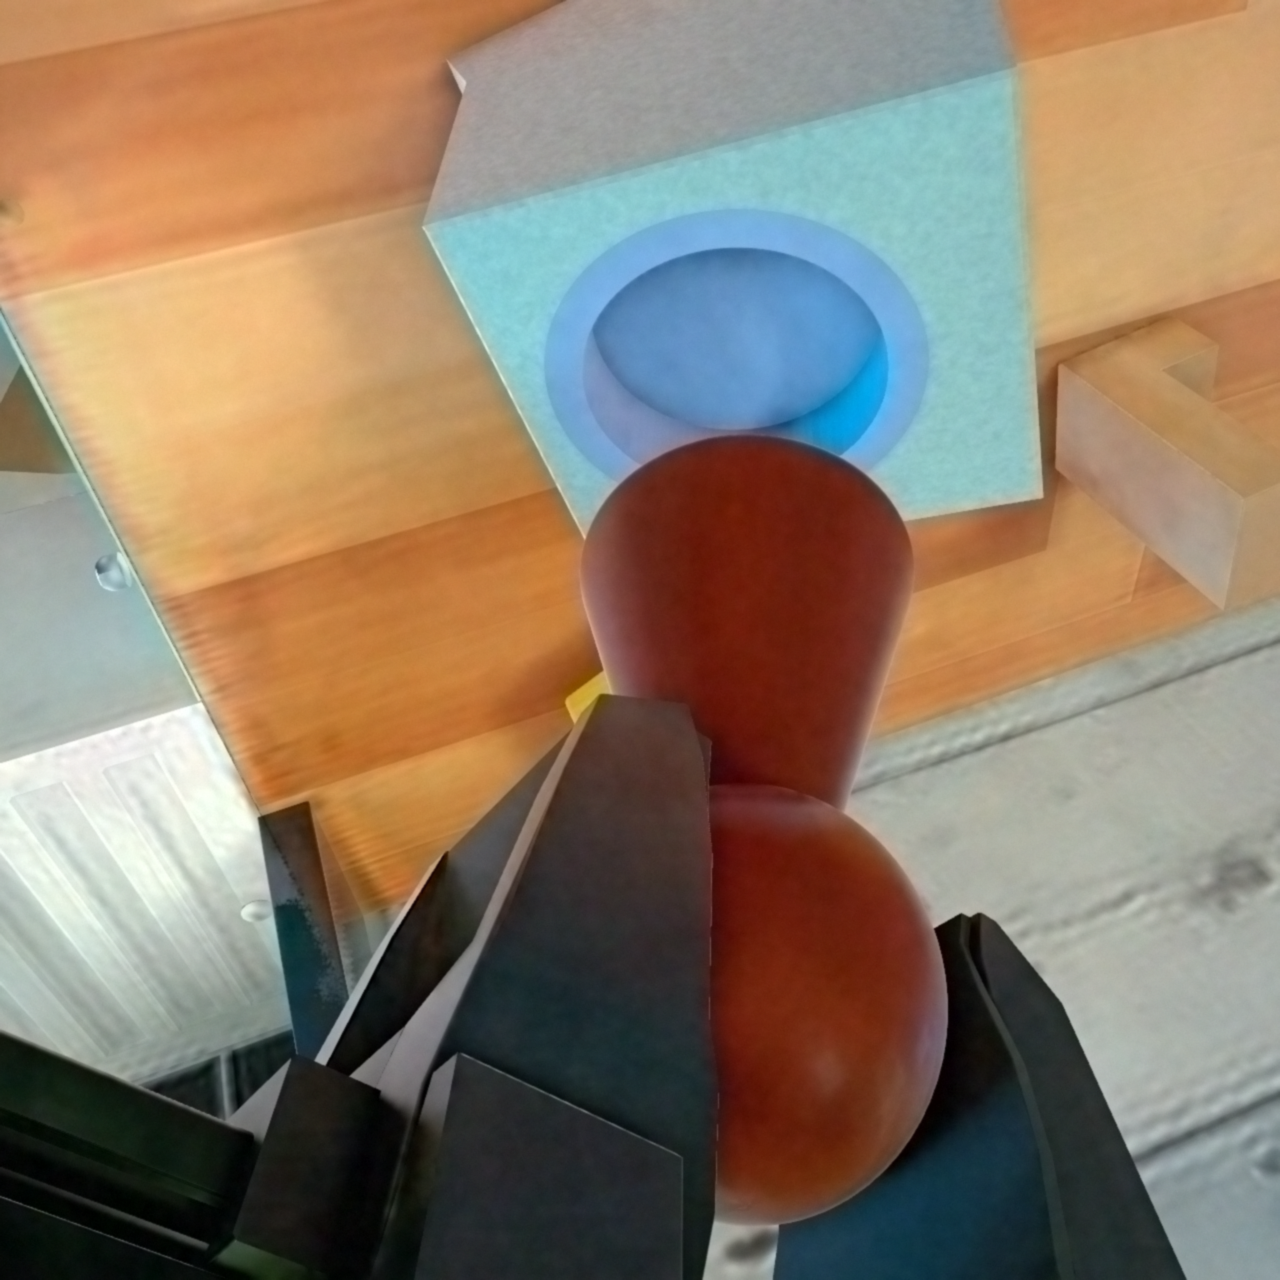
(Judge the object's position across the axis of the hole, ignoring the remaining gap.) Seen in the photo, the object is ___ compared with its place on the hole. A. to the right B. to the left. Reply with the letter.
A
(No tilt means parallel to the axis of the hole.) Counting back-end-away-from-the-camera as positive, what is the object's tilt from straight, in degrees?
-14 degrees
